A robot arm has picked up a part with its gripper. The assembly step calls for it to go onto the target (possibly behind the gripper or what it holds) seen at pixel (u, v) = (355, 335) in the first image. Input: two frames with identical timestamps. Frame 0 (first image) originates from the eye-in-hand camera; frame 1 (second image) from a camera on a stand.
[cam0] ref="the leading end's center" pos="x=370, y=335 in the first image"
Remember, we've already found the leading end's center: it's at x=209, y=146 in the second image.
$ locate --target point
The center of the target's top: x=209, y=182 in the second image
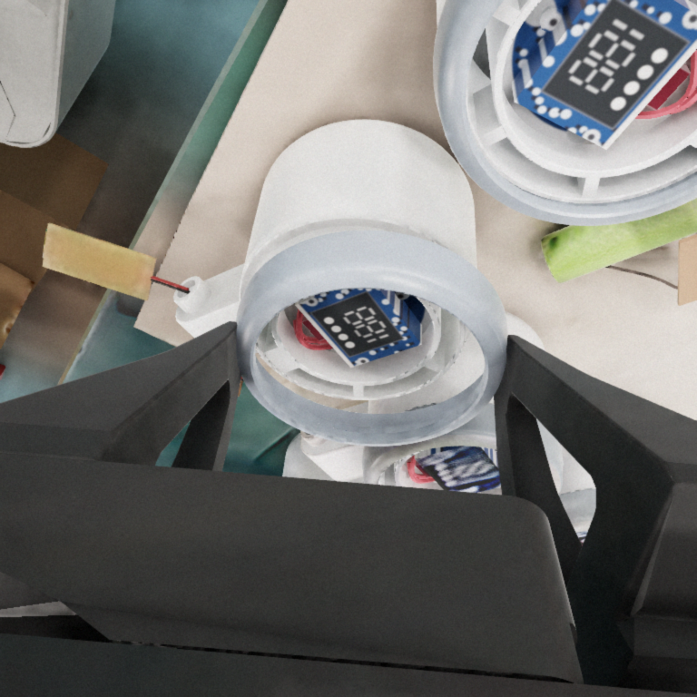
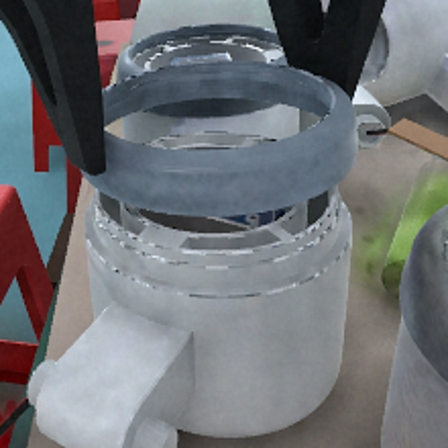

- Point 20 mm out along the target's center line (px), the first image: x=348, y=403
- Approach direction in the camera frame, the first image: [0.07, -0.75, 0.65]
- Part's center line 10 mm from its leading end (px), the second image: x=207, y=105
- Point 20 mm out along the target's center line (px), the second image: x=208, y=98
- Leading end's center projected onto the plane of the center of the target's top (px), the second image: x=209, y=166
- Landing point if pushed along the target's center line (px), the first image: x=372, y=318
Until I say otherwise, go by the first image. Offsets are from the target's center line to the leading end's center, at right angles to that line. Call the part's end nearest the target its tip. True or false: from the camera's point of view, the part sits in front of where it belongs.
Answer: True
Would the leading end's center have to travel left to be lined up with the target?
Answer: Yes
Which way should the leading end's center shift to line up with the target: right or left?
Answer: Left
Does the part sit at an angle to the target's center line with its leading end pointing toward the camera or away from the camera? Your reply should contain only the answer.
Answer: Away
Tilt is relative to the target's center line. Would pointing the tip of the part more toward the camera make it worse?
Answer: No
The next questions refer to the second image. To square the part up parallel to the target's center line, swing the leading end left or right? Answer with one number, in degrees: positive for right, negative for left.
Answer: -1
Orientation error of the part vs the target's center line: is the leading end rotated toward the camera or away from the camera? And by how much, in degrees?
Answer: 1° toward
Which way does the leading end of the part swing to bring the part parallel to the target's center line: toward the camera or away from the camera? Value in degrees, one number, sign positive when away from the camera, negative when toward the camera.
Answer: 1
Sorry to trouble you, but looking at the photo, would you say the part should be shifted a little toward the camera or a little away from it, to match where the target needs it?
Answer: toward
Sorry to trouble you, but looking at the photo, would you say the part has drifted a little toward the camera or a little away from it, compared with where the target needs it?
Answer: away
